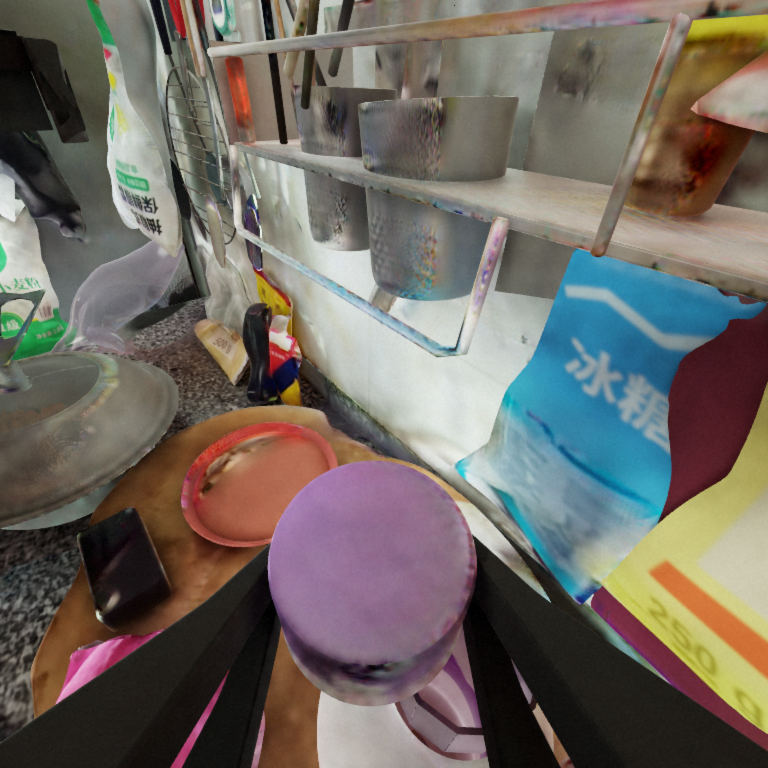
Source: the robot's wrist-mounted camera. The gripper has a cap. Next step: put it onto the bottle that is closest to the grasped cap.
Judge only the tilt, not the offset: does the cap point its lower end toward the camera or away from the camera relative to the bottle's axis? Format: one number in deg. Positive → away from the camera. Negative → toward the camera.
3
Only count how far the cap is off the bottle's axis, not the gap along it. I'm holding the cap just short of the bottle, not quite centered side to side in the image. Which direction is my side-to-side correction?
Rightward.
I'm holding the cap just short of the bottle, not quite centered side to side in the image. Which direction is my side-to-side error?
Leftward.
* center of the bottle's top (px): (467, 637)
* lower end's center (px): (372, 589)
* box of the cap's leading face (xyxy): [280, 508, 462, 706]
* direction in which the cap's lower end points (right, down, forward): [-0.03, 0.75, 0.66]
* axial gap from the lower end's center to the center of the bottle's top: 15 mm
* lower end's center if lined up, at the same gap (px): (477, 616)
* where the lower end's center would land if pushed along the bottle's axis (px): (371, 612)
